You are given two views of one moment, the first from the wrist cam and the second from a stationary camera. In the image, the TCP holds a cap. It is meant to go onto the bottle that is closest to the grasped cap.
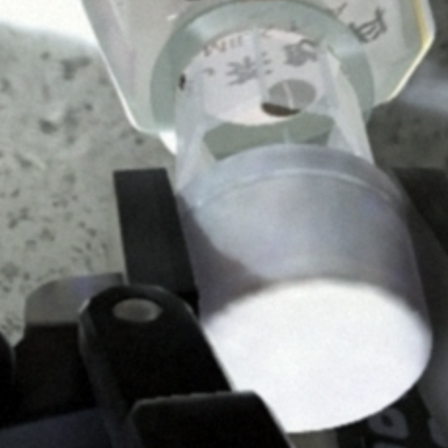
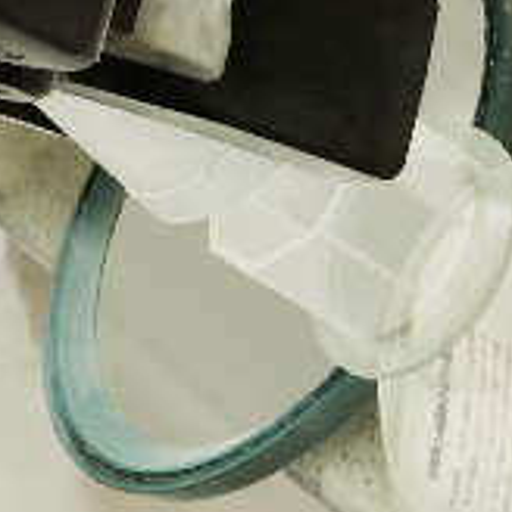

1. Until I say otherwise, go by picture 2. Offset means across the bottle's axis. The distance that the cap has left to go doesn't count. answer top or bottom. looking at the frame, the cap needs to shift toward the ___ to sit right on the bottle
bottom
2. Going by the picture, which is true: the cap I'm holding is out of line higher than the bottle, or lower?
higher
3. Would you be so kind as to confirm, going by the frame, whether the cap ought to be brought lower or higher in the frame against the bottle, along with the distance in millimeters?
Lower, 2.9 mm
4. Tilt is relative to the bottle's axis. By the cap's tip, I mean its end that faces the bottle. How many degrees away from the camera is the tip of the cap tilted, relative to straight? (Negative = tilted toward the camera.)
-7°
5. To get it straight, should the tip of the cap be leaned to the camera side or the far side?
Lean it 7° to the far side.
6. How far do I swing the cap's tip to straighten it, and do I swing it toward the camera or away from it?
7°, away from the camera
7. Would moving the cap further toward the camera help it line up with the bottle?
Yes
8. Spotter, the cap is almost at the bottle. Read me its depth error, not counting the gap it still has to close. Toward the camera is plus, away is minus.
-1.7 mm
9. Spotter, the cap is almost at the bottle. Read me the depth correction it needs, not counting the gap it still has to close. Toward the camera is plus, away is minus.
+1.7 mm
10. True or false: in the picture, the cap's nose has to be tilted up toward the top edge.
True
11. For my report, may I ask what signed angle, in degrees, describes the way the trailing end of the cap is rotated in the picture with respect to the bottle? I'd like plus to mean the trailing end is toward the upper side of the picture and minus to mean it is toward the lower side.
+10°
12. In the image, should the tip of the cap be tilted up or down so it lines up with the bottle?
up
